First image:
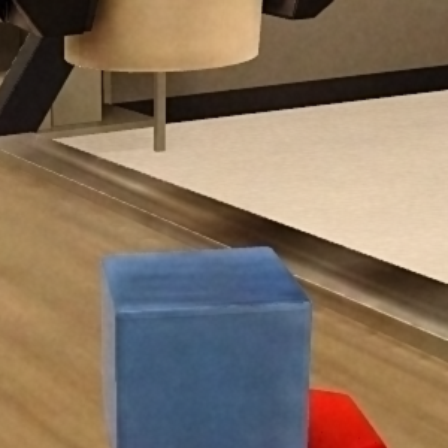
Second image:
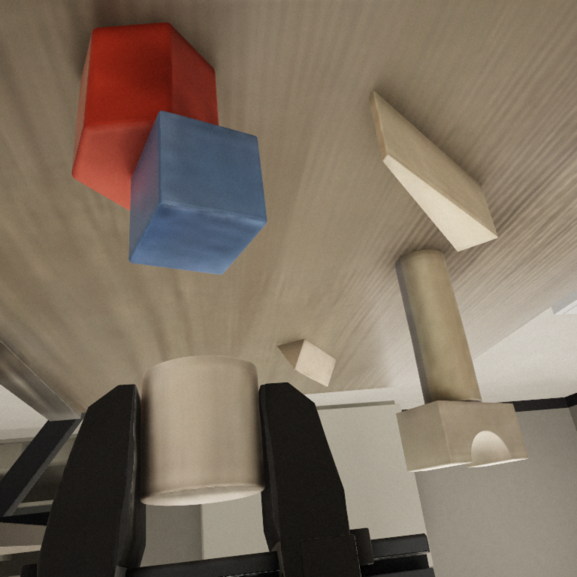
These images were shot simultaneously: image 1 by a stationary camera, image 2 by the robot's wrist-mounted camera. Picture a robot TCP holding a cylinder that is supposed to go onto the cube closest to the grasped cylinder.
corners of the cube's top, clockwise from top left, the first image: (97,252), (273,244), (319,301), (115,310)
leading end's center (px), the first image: (158,55)
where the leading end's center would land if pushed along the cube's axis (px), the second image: (196,268)
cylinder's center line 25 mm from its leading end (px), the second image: (204,476)
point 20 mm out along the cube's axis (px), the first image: (201,144)
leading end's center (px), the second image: (200,375)
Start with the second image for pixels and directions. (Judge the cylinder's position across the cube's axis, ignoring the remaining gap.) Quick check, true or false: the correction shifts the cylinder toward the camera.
True
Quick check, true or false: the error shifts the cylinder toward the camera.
False
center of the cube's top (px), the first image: (199,274)
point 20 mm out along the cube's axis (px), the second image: (198,314)
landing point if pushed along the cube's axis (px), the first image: (158,255)
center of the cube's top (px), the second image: (195,244)
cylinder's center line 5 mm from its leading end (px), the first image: (160,22)
